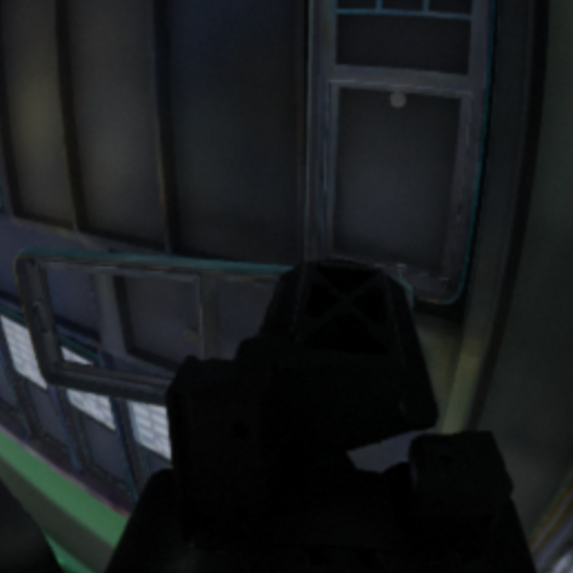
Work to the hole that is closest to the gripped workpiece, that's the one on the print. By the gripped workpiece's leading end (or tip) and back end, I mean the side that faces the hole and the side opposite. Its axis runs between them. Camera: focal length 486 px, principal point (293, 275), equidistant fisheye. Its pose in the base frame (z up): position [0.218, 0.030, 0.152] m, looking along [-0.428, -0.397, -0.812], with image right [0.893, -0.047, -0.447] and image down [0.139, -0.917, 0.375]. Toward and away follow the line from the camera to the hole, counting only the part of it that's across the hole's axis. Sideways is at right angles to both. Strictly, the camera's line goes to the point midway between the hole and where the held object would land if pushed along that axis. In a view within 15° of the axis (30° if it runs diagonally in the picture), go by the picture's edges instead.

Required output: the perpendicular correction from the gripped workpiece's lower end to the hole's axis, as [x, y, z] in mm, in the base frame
[-15.1, -27.4, 0.0]
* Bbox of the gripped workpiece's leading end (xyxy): [22, 243, 413, 419]
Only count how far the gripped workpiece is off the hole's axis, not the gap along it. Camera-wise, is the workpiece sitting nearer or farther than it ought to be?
nearer
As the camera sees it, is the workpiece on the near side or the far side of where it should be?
the near side
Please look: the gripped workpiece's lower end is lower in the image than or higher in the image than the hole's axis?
Higher
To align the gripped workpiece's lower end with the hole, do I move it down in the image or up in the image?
Down
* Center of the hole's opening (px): (231, 342)
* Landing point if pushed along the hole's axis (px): (256, 289)
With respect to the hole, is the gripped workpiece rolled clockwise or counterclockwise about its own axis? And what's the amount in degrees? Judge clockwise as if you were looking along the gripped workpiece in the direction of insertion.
Clockwise, 1°
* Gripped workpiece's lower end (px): (199, 334)
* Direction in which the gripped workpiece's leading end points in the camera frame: [0.14, -0.42, 0.90]
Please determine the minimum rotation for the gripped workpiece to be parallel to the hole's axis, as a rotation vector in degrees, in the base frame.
[-1, -19, 0]
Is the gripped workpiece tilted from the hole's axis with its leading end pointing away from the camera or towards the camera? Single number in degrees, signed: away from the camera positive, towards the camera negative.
13
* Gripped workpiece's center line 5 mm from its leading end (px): (194, 342)
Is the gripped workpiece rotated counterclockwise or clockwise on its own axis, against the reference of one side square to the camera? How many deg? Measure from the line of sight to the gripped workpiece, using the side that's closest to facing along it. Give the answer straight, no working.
Counterclockwise, 29°
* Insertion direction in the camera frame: [0.45, -0.38, 0.81]
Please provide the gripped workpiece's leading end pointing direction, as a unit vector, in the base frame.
[-0.32, 0.02, -0.95]
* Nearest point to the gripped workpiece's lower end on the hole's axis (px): (177, 389)
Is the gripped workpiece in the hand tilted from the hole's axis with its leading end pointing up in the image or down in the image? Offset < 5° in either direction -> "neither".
Up
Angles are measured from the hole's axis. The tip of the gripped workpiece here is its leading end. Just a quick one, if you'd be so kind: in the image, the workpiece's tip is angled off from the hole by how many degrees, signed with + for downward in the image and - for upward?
-13°
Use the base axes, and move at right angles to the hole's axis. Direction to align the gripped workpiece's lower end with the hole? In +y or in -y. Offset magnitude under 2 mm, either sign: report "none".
-y
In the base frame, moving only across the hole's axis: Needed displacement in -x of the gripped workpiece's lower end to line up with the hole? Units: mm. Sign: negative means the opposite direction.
15.1
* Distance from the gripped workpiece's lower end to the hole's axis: 31.3 mm
